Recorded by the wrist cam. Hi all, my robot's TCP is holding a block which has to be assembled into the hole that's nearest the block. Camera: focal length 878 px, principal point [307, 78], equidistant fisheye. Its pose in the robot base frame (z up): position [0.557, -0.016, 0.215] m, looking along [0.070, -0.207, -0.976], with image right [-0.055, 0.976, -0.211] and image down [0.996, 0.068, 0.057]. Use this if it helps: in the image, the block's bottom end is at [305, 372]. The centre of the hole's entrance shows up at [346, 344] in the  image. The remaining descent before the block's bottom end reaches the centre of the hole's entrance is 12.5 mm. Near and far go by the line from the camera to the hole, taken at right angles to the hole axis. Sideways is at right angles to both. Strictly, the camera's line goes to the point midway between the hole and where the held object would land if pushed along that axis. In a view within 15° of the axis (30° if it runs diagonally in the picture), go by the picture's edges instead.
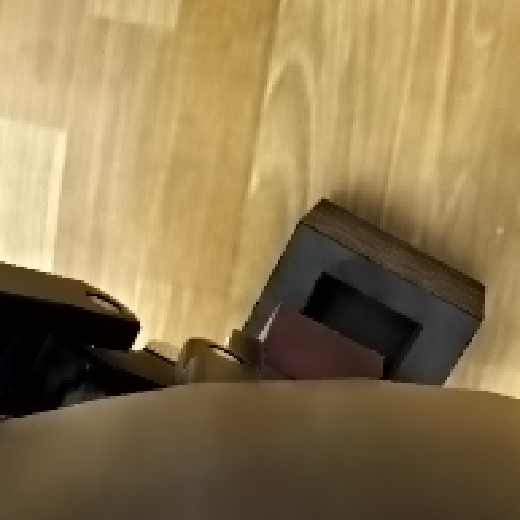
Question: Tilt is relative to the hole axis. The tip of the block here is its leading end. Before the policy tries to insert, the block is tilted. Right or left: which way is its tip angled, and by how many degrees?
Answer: Left, 7 degrees
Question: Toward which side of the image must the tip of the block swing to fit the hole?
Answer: Right
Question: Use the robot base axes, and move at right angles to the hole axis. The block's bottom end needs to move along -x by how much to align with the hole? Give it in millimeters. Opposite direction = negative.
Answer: +3
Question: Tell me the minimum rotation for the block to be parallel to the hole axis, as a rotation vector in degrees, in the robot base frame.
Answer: [4, -7, 0]
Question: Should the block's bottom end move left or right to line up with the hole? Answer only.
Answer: right
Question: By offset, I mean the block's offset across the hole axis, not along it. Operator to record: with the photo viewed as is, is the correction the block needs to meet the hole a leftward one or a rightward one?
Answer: Rightward
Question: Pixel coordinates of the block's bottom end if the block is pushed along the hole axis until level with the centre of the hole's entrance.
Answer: [316, 352]
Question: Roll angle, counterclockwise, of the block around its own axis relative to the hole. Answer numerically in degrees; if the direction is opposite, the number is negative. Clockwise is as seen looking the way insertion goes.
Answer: -2
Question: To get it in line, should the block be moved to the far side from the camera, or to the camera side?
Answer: To the camera side, 5 mm.
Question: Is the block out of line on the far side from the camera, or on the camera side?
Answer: On the far side from the camera, 5 mm.
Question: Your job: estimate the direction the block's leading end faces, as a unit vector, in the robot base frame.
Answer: [-0.13, -0.07, -0.99]
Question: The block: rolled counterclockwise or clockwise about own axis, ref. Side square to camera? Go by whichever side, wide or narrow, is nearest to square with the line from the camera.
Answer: clockwise
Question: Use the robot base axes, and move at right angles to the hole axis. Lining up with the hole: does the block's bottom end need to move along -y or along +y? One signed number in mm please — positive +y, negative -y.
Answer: +7
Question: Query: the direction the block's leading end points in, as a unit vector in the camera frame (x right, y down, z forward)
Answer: [0.14, -0.19, 0.97]
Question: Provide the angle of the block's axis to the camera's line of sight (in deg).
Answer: 31 degrees
